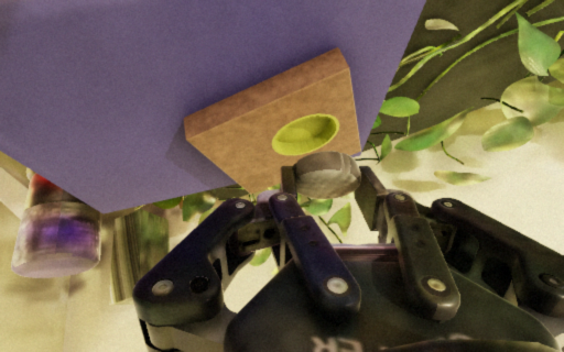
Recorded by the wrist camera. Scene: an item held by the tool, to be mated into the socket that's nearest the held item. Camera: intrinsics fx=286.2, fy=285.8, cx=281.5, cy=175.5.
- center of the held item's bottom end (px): [323, 165]
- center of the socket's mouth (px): [305, 136]
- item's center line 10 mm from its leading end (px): [324, 179]
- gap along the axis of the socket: 26.6 mm
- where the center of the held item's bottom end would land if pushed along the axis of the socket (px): [310, 131]

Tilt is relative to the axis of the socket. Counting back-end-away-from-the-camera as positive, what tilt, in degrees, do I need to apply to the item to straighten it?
8 degrees

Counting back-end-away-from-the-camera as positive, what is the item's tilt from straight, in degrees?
-8 degrees

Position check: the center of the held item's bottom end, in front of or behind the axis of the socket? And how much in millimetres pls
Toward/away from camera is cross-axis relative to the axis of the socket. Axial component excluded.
3.2 mm in front

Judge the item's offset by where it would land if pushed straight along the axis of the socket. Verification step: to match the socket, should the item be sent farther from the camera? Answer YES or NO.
YES

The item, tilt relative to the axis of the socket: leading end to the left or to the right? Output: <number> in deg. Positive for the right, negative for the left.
12

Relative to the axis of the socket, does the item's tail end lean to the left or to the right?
left

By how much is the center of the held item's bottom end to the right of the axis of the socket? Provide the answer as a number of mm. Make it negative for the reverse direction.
3.7

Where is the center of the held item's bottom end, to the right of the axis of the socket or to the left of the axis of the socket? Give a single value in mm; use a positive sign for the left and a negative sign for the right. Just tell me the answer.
-3.7
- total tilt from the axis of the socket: 14°
